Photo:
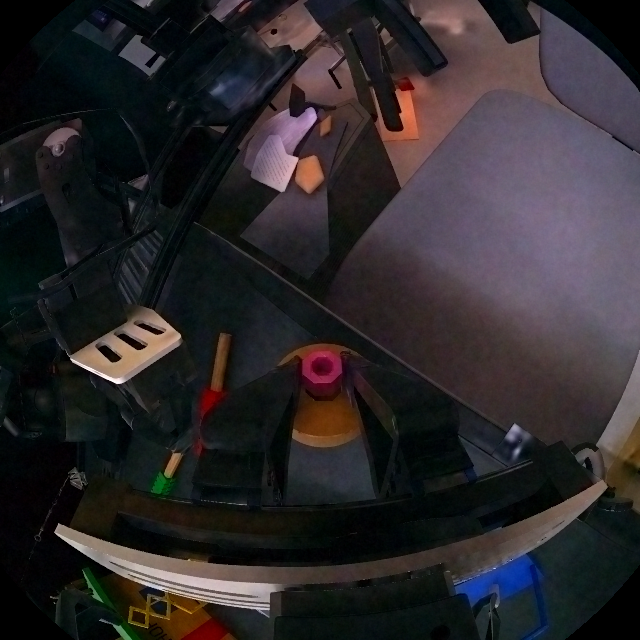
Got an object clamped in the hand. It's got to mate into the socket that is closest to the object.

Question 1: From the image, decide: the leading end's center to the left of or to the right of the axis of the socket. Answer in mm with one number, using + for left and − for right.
0

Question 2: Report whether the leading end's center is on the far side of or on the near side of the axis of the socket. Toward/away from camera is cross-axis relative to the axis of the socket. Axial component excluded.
near side

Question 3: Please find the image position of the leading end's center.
[322, 380]

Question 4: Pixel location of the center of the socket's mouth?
[323, 385]

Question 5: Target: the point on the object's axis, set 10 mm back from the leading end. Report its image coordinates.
[322, 369]

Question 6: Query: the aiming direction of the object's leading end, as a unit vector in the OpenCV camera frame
[0.02, 0.71, 0.70]

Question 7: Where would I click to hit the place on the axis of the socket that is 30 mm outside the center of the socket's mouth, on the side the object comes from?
[322, 352]

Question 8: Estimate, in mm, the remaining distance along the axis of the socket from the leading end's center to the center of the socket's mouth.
8 mm

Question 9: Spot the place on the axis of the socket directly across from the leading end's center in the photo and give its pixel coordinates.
[323, 377]

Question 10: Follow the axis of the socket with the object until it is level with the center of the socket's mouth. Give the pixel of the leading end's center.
[322, 388]

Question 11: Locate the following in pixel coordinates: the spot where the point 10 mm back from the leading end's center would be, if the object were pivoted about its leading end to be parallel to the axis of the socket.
[322, 369]
